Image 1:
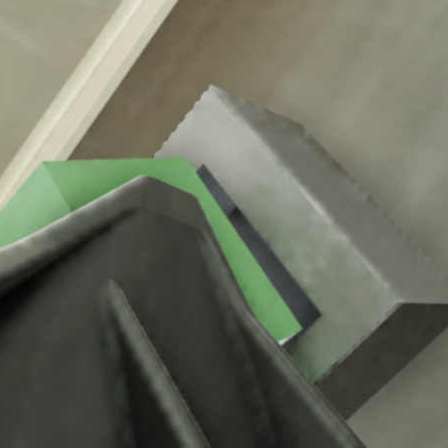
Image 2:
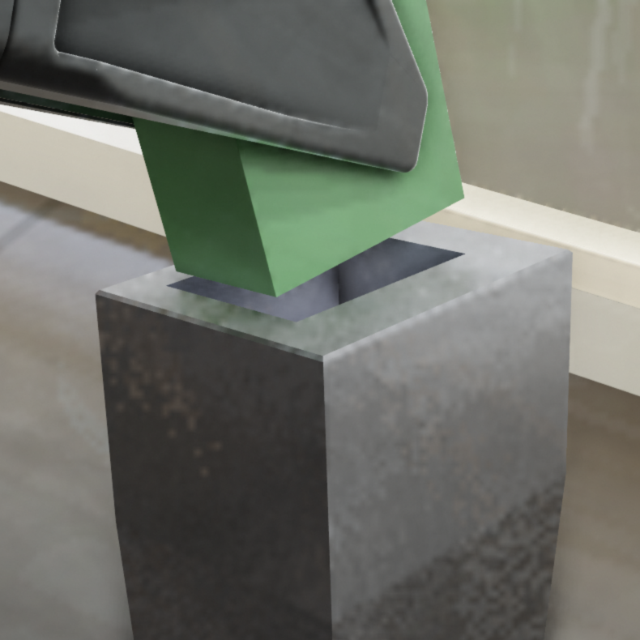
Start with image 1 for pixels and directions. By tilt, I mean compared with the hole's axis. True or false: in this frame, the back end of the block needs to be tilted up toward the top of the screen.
True
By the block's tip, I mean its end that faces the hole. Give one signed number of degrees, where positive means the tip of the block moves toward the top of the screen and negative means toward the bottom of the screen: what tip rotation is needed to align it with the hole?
-11
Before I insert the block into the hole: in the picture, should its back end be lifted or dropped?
Lifted
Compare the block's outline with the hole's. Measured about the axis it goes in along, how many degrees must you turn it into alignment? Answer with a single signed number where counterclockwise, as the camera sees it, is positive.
+8 degrees
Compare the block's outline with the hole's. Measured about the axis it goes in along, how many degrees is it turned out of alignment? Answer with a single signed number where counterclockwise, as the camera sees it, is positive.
-8 degrees
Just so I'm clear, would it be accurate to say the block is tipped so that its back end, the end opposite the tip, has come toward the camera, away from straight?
Yes
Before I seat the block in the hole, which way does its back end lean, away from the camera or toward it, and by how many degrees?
Toward the camera, by 3 degrees.
